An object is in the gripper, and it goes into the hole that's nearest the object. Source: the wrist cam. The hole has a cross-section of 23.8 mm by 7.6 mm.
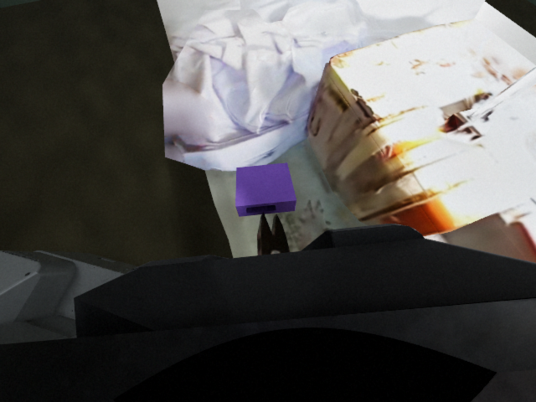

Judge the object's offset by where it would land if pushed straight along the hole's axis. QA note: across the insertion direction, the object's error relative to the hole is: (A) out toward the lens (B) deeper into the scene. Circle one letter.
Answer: B

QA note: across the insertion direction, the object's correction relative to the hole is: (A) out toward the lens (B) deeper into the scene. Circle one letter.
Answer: A

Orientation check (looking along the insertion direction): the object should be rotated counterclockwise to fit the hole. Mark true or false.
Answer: True

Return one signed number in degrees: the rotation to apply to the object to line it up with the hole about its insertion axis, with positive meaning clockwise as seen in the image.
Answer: -24

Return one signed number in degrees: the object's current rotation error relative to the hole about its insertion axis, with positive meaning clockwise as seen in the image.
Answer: 24

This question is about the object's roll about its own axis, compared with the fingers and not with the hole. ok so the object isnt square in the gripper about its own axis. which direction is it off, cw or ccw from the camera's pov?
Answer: cw

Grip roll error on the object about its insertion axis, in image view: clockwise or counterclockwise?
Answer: clockwise

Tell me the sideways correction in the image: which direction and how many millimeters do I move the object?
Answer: Left, 5.7 mm
